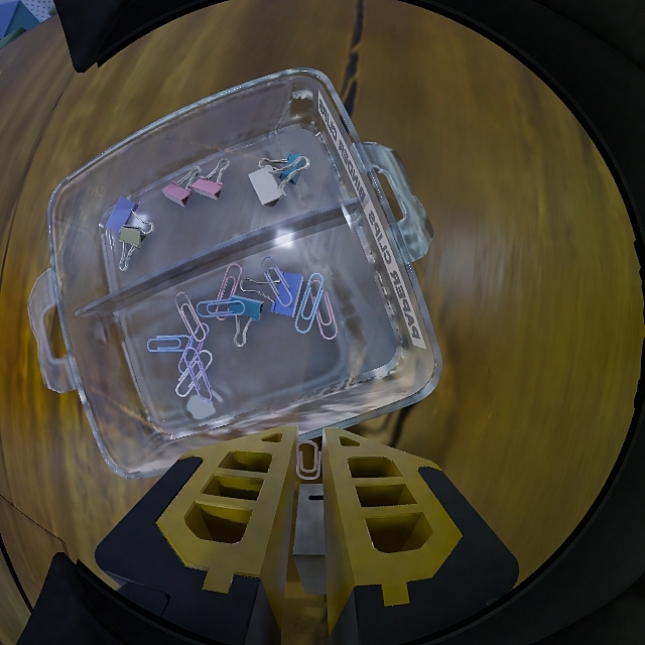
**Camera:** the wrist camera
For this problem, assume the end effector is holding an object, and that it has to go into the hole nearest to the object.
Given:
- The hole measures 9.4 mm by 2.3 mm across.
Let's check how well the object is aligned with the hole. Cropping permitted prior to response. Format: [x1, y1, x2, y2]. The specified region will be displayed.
[260, 400, 380, 520]
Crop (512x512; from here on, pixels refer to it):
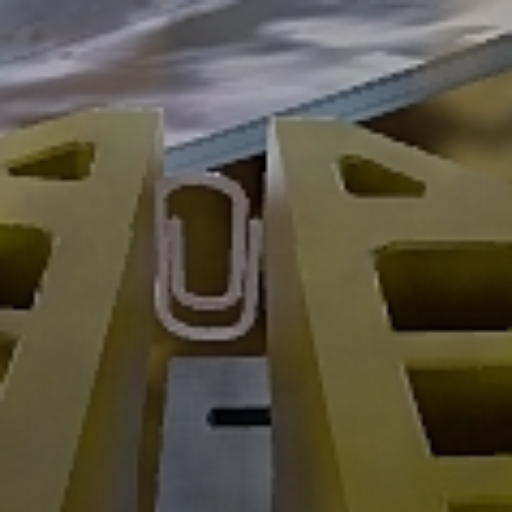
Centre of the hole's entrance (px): (262, 416)
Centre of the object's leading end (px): (205, 336)
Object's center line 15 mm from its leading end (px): (206, 262)
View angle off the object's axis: 23°
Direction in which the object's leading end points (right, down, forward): [-0.04, 0.78, 0.62]
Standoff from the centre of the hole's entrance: 2.3 mm
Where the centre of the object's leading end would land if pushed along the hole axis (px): (208, 353)
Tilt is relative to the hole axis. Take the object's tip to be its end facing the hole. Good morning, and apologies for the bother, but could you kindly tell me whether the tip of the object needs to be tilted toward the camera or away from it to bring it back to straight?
Toward
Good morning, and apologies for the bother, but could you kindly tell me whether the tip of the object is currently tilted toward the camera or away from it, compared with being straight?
Away
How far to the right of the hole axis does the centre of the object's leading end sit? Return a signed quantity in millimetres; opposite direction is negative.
-3.8
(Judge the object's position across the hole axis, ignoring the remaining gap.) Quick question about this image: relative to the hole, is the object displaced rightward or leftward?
It's displaced leftward.
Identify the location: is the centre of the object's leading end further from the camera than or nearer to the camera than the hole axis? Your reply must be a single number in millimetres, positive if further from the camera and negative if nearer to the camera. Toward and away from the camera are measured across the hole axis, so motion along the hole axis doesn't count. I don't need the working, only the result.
+8.0
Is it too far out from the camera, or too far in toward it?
Too far out from the camera, 8.0 mm.
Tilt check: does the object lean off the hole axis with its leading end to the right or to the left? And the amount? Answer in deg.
4° left
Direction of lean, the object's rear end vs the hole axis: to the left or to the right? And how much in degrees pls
4° right
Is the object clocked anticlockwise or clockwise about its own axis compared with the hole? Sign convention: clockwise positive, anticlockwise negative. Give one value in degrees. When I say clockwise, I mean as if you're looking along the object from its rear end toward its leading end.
+1
